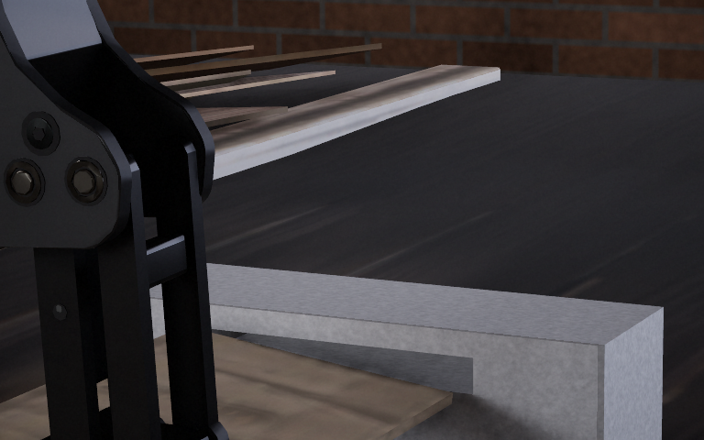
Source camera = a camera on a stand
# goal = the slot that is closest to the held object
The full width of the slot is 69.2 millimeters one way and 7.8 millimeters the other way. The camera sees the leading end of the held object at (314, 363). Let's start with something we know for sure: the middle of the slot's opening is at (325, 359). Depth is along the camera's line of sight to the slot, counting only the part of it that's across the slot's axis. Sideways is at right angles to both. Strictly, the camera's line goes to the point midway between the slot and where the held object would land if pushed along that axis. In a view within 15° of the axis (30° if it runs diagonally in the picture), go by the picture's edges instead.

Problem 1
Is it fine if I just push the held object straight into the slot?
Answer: No. Roll the held object 7 deg counterclockwise, as seen from its back end. Then guide it straight in.
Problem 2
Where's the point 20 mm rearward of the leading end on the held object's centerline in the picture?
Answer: (271, 385)
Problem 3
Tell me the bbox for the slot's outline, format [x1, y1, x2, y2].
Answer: [185, 326, 473, 394]
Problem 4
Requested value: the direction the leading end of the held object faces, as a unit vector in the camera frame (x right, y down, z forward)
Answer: [0.43, -0.17, 0.89]
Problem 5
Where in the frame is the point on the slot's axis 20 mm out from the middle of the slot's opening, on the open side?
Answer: (280, 381)
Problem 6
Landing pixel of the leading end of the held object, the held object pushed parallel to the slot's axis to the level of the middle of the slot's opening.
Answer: (326, 357)
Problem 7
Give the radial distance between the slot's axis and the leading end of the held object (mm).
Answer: 0.5
